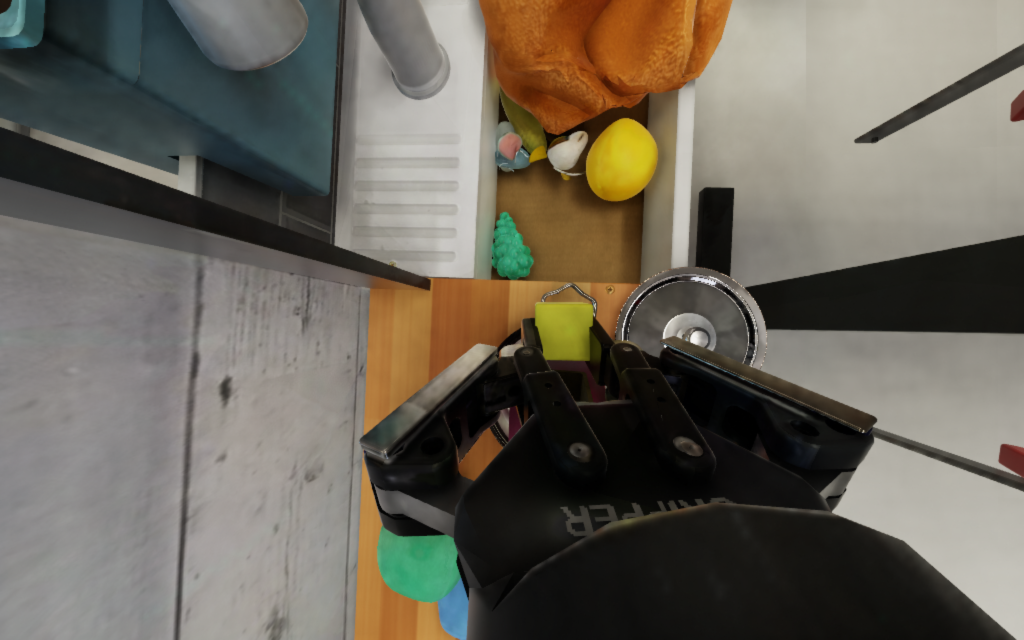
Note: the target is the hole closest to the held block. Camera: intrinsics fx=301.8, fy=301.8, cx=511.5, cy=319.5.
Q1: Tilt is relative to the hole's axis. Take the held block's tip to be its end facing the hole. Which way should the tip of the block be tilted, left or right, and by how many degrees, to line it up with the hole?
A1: Left, 3 degrees

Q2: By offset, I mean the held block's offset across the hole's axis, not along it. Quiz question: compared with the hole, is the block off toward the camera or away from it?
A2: Away from it

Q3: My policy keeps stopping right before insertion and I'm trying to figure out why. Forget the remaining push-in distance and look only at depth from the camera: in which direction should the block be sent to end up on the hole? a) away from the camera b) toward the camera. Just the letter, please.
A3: b

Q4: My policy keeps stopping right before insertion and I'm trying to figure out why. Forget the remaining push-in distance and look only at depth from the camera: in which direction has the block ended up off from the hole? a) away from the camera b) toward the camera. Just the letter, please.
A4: a

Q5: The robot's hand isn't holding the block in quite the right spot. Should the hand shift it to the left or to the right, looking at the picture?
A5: It should shift it to the left.

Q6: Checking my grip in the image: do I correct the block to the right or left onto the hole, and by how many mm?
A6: Left, 1 mm

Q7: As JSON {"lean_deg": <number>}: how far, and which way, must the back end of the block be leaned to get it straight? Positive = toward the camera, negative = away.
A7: {"lean_deg": 11}
